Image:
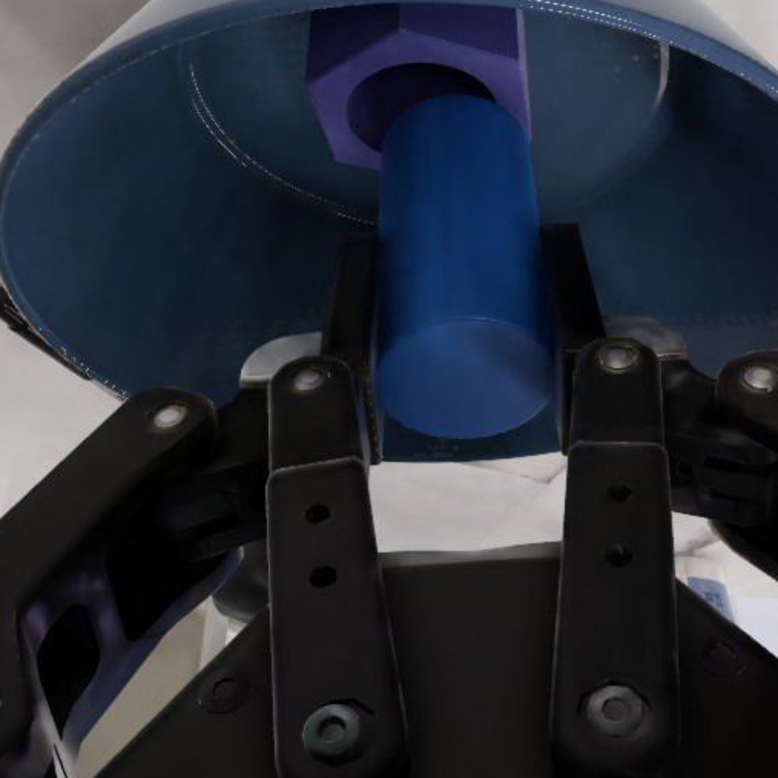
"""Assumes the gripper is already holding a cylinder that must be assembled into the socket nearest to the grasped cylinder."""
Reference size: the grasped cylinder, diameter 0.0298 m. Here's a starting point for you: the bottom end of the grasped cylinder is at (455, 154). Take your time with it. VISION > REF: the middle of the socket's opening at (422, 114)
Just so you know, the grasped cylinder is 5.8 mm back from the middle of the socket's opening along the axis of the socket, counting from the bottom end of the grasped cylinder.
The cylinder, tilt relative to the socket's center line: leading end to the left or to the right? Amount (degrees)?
Left, 1°
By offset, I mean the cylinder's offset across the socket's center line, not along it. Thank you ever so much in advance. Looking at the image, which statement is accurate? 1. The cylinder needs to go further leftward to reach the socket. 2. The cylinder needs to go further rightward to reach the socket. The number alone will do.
1
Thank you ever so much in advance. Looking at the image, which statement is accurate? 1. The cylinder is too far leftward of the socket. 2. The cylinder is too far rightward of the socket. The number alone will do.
2
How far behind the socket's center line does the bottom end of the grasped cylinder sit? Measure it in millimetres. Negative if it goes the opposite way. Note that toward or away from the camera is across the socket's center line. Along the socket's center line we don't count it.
5
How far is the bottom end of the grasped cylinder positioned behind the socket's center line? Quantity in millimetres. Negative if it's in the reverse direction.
5
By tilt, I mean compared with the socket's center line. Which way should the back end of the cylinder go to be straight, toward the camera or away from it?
Away from the camera, by 14°.
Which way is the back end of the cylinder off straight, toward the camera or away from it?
Toward the camera, by 14°.
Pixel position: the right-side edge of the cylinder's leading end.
(529, 153)
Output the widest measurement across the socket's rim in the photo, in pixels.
152 px
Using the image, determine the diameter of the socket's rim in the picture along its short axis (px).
98 px
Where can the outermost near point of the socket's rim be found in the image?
(421, 62)
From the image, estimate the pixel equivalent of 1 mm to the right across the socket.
5.0
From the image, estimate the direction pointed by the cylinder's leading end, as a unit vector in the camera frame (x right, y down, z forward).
[-0.06, -0.64, 0.77]
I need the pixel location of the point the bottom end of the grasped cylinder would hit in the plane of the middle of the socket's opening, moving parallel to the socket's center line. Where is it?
(455, 131)
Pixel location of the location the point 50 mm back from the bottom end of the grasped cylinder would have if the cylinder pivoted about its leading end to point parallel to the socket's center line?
(458, 378)
